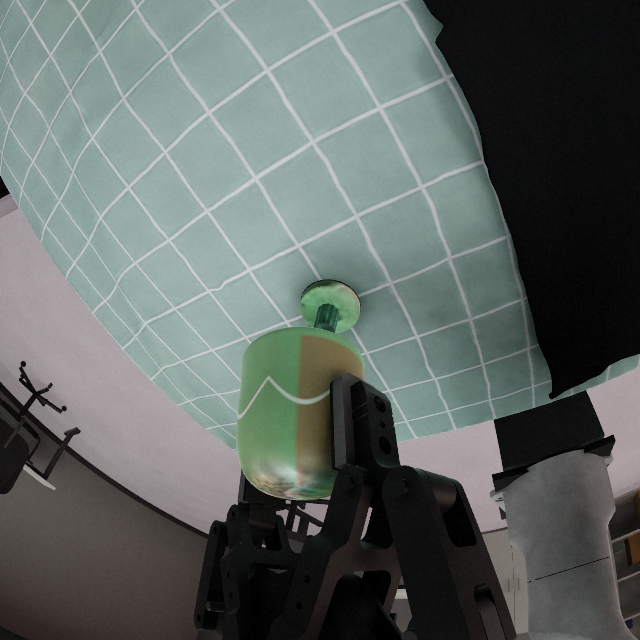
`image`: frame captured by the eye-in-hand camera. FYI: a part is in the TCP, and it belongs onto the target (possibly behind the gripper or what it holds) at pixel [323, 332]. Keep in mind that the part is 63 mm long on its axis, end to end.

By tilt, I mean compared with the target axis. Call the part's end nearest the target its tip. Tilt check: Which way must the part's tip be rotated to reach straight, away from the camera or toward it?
The tip must be rotated 3° away from the camera.
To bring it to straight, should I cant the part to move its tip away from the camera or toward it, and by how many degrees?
Tip away from the camera, 3°
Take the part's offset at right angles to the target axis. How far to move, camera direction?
3.2 mm away from the camera.
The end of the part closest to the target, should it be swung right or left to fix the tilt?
It should be swung right.
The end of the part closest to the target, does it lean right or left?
It leans left.
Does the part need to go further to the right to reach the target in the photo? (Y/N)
Y
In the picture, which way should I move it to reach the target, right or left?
right
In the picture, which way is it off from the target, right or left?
left
